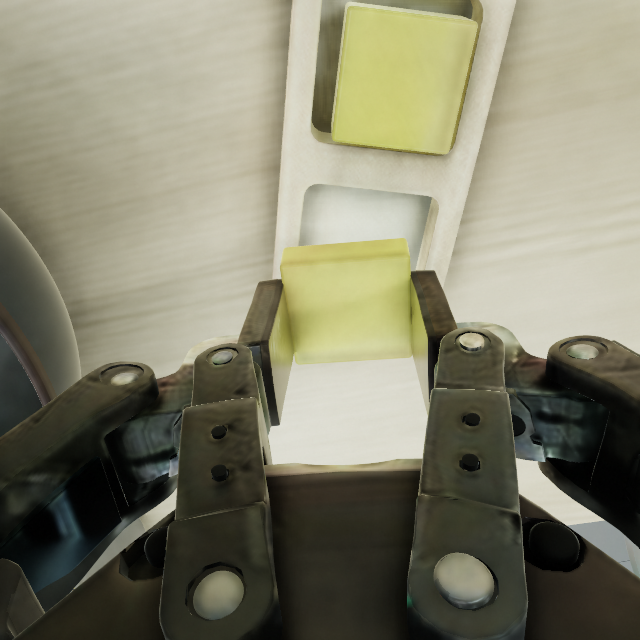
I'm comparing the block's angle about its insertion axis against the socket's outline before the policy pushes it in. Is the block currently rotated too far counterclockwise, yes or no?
Yes.

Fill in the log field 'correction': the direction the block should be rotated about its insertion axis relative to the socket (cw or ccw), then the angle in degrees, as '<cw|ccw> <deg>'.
cw 12

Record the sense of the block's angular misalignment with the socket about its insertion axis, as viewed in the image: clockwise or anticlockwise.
anticlockwise

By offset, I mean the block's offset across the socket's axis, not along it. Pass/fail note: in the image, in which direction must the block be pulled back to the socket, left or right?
Right

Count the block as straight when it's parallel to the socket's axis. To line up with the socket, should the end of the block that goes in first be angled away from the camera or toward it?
away

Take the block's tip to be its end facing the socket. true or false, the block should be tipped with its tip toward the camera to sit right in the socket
false

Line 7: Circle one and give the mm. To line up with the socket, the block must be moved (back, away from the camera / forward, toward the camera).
Forward, toward the camera, 2.4 mm

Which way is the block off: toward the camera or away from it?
Away from the camera, 2.4 mm.
